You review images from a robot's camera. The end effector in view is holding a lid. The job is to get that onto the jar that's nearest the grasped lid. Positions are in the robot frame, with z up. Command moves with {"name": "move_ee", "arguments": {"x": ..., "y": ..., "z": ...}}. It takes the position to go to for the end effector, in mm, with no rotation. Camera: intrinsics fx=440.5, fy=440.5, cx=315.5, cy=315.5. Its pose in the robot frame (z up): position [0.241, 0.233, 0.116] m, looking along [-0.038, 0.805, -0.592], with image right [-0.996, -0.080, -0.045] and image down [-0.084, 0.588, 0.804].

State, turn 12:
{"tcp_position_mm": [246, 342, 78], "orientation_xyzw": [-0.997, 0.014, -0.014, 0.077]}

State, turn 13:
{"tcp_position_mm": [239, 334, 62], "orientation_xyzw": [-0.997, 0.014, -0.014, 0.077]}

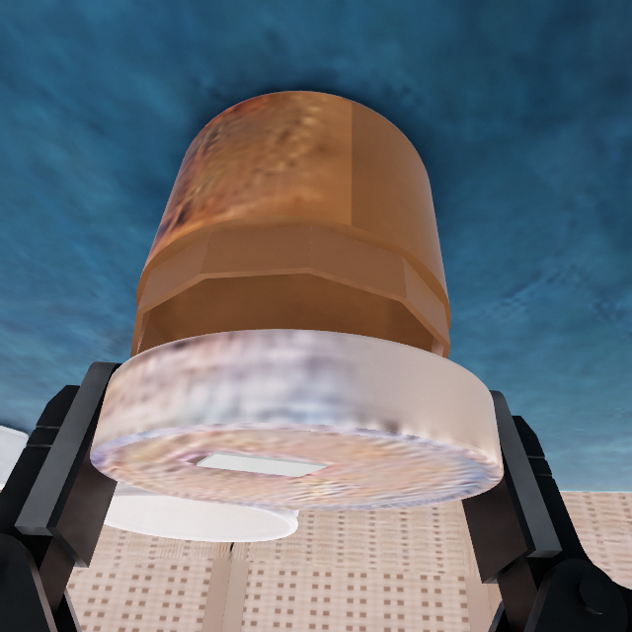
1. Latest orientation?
[-0.997, 0.014, -0.014, 0.077]
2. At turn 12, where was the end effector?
[246, 342, 78]
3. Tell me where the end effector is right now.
[239, 334, 62]
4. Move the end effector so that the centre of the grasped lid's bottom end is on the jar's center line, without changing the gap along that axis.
{"name": "move_ee", "arguments": {"x": 242, "y": 333, "z": 62}}
